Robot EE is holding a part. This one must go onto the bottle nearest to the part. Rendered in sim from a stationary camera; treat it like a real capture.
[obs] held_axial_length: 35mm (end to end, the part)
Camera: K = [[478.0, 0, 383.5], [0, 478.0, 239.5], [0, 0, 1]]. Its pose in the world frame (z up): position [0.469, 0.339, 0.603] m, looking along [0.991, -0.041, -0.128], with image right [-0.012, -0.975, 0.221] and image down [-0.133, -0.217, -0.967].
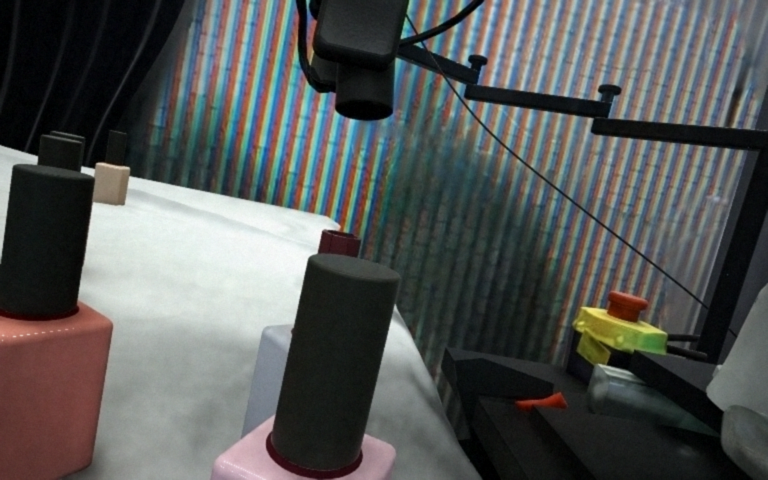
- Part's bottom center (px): (364, 111)
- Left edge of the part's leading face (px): (334, 109)
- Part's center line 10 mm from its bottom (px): (365, 77)
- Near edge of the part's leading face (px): (365, 100)
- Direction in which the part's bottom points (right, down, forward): [-0.04, 1.00, -0.08]
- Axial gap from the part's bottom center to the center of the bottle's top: 36.6 mm
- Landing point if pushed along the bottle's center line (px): (337, 233)
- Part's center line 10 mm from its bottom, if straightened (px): (371, 76)

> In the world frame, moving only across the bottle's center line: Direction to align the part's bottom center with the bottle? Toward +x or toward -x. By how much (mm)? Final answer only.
+x, 1.0 mm

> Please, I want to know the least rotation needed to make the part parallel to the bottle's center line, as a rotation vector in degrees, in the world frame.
[10, -12, 0]

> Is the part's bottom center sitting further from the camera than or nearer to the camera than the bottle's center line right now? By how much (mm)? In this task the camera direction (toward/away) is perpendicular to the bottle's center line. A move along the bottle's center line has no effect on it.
Hard to tell from this view: probably between 4.0 mm nearer and 6.0 mm further. I'd look again from closer, or from another side.

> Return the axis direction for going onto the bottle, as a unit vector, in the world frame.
[0.00, 0.00, -1.00]

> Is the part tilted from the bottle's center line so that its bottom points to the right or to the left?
Right

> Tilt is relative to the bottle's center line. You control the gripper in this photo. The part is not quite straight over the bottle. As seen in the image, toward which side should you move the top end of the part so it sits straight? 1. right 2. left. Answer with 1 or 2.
1

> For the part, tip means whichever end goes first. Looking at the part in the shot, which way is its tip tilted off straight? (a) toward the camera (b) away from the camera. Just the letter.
a

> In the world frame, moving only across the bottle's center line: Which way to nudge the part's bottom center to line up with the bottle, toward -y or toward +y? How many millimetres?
-y, 1.4 mm

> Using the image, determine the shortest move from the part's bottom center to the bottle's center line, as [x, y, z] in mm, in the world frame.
[1.0, -1.4, 0.0]
